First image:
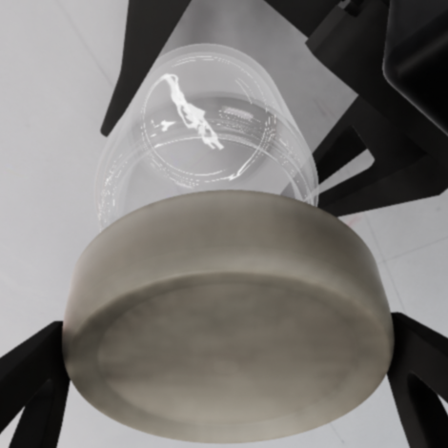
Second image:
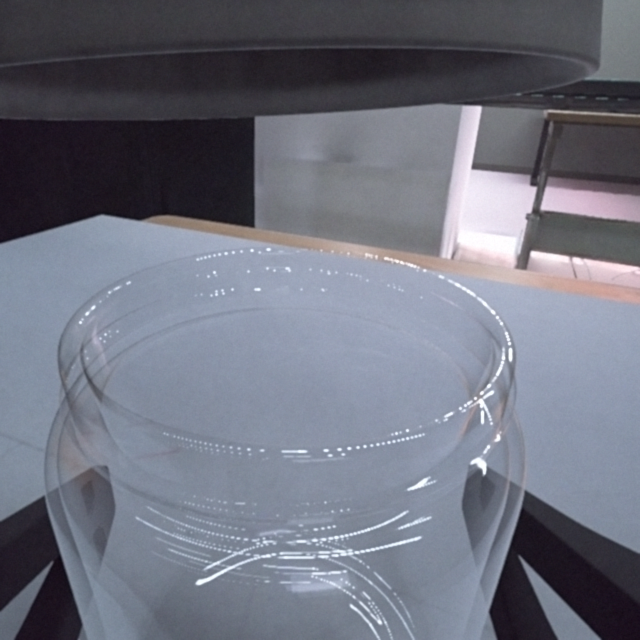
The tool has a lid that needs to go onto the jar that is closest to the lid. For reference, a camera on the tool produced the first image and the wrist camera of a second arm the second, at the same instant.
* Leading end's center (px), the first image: (222, 310)
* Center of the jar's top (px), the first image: (206, 234)
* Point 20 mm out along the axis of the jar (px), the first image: (206, 273)
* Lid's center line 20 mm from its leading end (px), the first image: (226, 377)
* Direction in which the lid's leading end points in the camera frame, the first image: [0.01, -0.65, 0.76]
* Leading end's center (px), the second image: (259, 101)
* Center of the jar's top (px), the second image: (293, 309)
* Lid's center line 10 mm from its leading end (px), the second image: (252, 20)
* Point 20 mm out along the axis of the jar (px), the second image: (295, 191)
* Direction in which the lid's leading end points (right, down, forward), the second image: [0.05, 0.93, 0.35]
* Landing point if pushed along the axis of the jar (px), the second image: (262, 309)
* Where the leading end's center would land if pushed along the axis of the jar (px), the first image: (219, 242)
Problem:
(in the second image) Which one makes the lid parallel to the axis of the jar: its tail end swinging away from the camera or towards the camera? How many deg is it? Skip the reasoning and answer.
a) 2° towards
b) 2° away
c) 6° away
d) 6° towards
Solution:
d
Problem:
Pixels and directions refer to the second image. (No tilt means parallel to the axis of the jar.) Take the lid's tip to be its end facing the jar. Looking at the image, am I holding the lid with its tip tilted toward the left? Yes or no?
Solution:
No
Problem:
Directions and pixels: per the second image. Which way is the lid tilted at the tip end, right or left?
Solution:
Right
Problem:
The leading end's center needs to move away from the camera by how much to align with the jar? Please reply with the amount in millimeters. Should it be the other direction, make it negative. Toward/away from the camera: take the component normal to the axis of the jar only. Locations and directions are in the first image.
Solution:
-3
